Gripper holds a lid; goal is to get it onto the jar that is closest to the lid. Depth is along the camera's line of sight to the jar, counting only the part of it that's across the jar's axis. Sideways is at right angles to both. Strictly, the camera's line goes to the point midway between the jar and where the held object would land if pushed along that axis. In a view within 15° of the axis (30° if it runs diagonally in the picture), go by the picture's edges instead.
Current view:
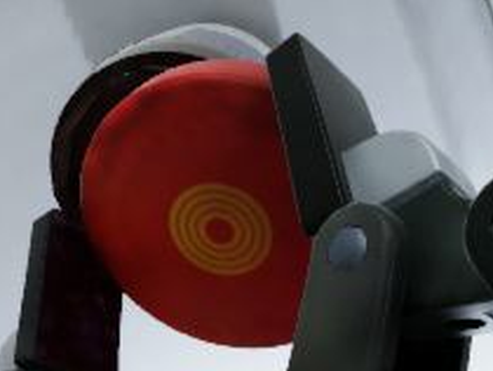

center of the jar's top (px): x=160, y=185
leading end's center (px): x=235, y=205
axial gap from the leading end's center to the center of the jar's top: 15.9 mm
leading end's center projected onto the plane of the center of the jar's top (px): x=241, y=182
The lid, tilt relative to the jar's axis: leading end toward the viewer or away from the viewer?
toward
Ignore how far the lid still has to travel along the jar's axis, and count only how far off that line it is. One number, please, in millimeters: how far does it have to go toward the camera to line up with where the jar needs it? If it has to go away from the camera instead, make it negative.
-9.4 mm
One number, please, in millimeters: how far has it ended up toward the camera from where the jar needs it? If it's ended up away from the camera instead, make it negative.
+9.4 mm
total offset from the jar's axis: 19.6 mm
